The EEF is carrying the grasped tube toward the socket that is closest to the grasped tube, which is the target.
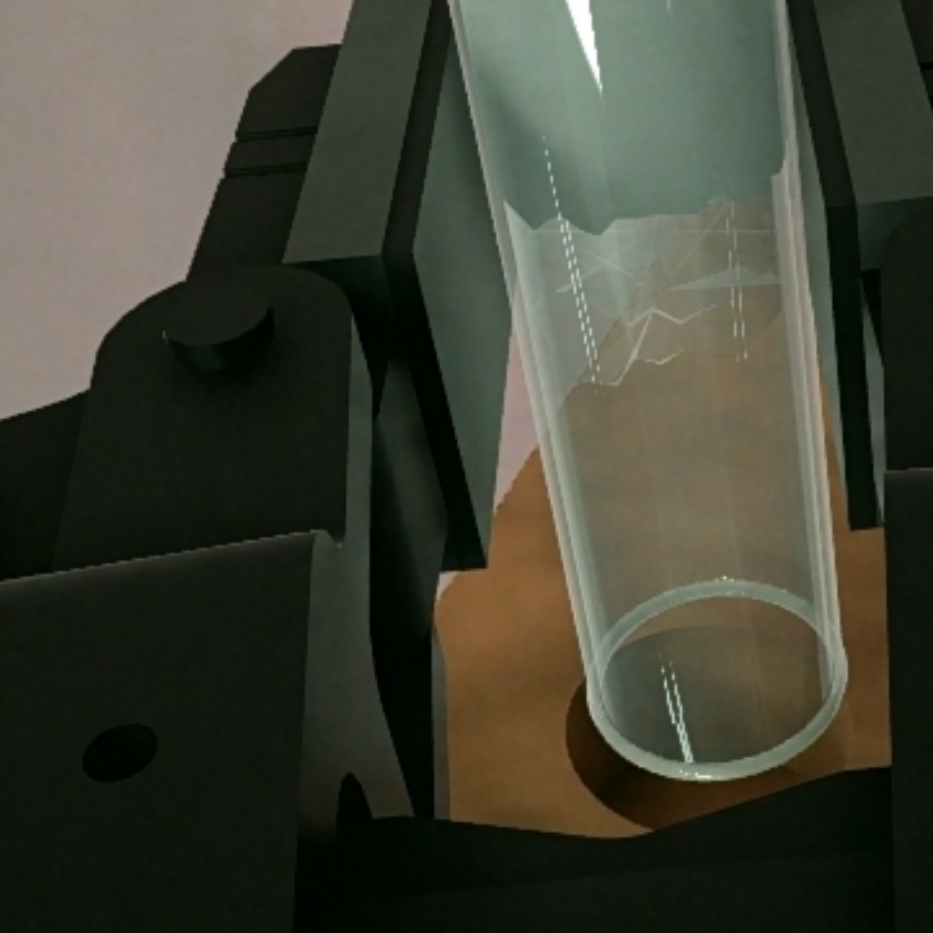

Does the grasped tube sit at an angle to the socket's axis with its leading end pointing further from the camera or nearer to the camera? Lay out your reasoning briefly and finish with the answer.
If it were straight, the grasped tube would be seen about 45° from end-on
It's seen about 43° from end-on
Its back end leans 45 - 43 = 2° nearer to the camera, so its leading end points further from the camera
Final answer: Further
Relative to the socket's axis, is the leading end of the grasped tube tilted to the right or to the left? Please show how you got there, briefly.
Leading end at (717, 682)
50 mm back along its center line: (640, 145)
If it were straight, that would be at (727, 131)
The difference has a component of 87.4 px to the left
At about 15.53 px/mm, that's 87.4 / 15.53 = 5.6 mm
Its back end leans asin(5.6 / 50) = 6° that way, so its leading end points to the right
Final answer: Right
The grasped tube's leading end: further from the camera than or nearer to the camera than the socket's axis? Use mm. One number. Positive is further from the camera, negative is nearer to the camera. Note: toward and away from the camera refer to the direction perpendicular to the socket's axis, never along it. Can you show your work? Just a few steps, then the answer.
Leading end at (717, 682), socket at (709, 725)
Gap along the axis ≈ 6.9 mm
Pushed straight in, it lands at (716, 742)
Its miss has a component of 16.7 px nearer to the camera
Scale that way ≈ 9.0 px/mm
Offset = 16.7 / 9.0 = 1.9 mm
Final answer: -1.9
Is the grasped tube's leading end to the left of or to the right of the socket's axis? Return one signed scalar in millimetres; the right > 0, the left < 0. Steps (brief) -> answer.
Leading end at (717, 682), socket at (709, 725)
Gap along the axis ≈ 6.9 mm
Pushed straight in, it lands at (716, 742)
Its miss has a component of 7.4 px to the right
Scale that way ≈ 12.12 px/mm
Offset = 7.4 / 12.12 = 0.6 mm
Final answer: +0.6
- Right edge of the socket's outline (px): (853, 727)
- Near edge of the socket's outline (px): (707, 839)
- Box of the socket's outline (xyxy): [564, 625, 853, 839]
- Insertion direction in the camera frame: [-0.02, 0.81, 0.59]
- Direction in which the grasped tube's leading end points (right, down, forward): [0.09, 0.79, 0.61]
